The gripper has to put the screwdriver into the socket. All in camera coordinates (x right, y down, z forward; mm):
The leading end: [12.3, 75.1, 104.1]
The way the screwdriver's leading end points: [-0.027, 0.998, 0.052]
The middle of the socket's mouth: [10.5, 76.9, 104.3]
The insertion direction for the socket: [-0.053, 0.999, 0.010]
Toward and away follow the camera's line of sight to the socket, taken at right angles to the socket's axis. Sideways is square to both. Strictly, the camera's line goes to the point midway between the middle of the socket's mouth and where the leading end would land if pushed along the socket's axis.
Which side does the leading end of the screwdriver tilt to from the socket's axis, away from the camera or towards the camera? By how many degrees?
3° away
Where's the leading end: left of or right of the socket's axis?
Right
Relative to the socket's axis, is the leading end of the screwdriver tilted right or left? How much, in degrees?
1° right
